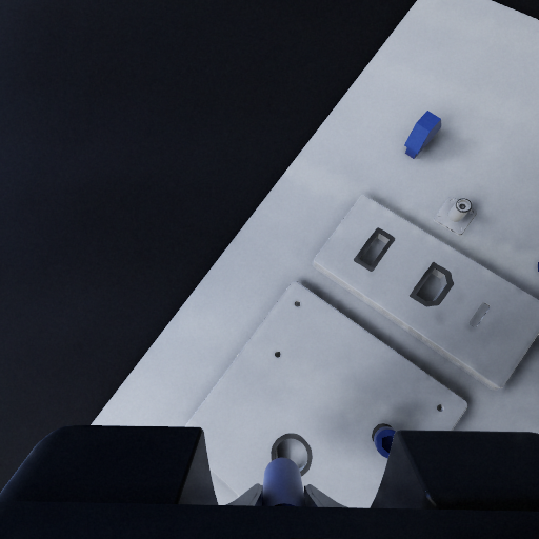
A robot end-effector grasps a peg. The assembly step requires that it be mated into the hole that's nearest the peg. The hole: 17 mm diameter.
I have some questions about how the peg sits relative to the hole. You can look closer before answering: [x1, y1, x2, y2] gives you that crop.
[230, 410, 340, 520]
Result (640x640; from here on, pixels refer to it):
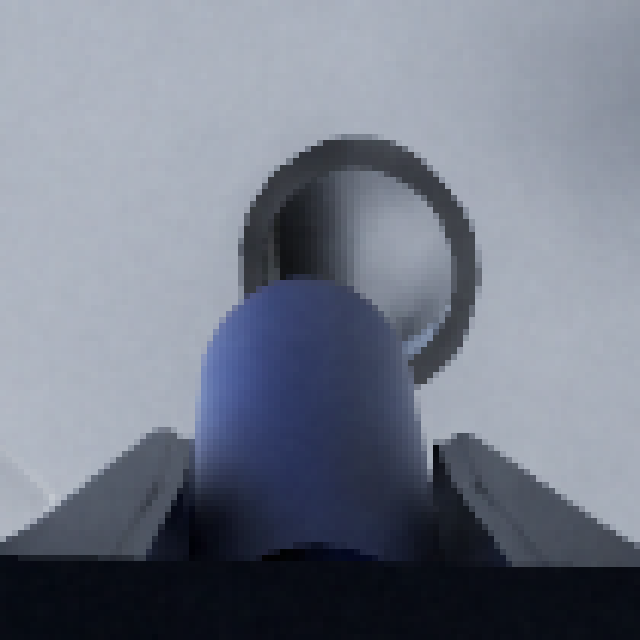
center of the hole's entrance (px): (358, 269)
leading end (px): (305, 389)
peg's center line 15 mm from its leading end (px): (309, 466)
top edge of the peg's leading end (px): (305, 275)
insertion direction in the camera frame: [0.16, 0.23, 0.96]
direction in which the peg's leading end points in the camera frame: [0.02, 0.17, 0.99]
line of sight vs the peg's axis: 18 deg
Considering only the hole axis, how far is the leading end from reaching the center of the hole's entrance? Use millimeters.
Unclear from nearly end-on: probably 19 to 43 mm. A side view would settle it.
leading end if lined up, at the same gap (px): (306, 380)
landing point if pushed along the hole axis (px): (357, 277)
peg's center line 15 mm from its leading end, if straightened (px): (277, 451)
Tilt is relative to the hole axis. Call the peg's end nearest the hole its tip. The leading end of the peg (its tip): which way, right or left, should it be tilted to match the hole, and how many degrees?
Right, 8°
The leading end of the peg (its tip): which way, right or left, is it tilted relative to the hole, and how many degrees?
Left, 8°
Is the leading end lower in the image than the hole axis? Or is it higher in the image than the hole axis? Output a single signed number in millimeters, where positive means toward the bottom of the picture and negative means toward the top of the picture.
+0.6
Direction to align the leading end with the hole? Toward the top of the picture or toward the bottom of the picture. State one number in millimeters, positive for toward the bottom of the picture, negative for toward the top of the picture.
-0.6
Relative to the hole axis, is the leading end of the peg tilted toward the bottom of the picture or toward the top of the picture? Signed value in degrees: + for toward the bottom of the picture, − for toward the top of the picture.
-4
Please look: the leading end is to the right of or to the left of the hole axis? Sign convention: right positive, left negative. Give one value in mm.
-0.1
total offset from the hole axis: 0.6 mm
